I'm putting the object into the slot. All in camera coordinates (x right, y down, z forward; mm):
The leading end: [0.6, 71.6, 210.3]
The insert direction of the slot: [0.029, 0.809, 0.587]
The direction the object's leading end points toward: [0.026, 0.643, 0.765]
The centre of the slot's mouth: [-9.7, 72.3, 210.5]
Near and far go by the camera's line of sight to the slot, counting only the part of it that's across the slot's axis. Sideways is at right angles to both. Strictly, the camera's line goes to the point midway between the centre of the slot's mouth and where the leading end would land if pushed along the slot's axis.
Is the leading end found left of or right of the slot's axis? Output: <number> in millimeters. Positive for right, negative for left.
10
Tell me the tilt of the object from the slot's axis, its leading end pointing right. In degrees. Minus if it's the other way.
1
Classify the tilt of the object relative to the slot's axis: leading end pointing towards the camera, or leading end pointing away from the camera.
away
